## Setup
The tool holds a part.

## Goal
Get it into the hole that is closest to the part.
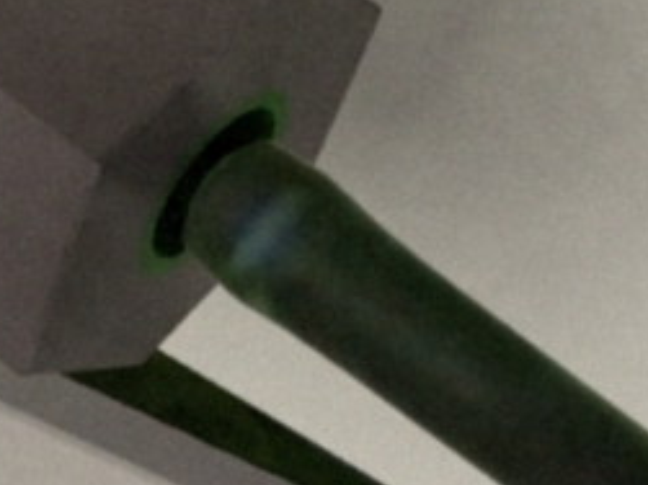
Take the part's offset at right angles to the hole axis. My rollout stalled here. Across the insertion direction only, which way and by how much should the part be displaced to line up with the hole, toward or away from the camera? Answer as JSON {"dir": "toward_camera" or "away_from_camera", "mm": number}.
{"dir": "away_from_camera", "mm": 7.9}

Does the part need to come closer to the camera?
No.
